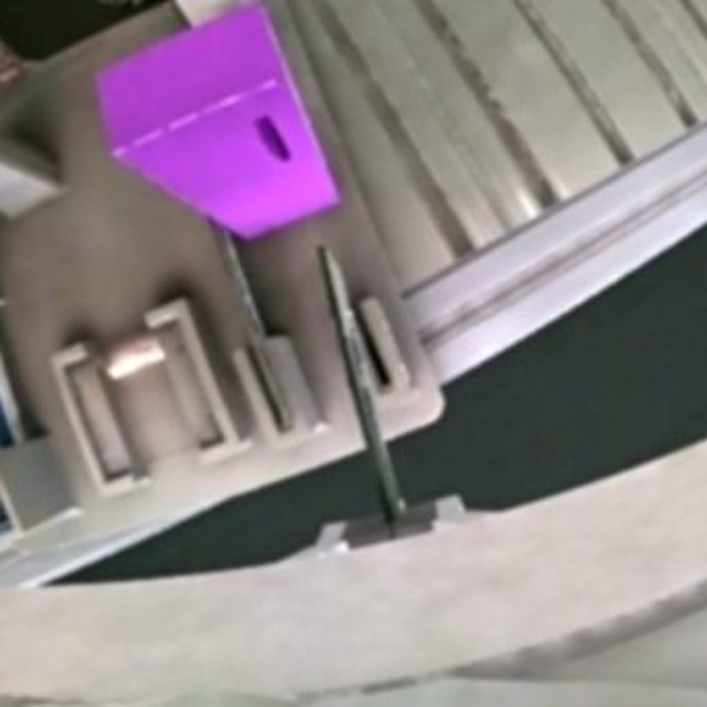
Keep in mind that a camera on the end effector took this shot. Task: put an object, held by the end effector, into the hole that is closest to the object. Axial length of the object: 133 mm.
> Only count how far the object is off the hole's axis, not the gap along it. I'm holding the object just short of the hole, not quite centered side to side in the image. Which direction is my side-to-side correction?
Leftward.
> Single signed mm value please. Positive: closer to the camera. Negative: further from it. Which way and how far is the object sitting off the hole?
-3.2
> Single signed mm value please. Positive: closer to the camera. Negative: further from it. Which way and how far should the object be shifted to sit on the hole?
3.2
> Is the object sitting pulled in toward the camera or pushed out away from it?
Pushed out away from the camera, 3.2 mm.
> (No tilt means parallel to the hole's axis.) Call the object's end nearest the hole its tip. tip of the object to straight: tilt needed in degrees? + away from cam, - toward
-2°
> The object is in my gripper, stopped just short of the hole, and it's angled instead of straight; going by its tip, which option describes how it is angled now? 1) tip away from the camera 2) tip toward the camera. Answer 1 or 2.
1
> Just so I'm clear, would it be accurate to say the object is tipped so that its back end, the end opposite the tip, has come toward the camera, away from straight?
Yes
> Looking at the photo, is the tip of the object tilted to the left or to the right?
To the right.
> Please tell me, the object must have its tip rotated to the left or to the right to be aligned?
To the left.
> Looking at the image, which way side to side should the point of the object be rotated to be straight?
Left
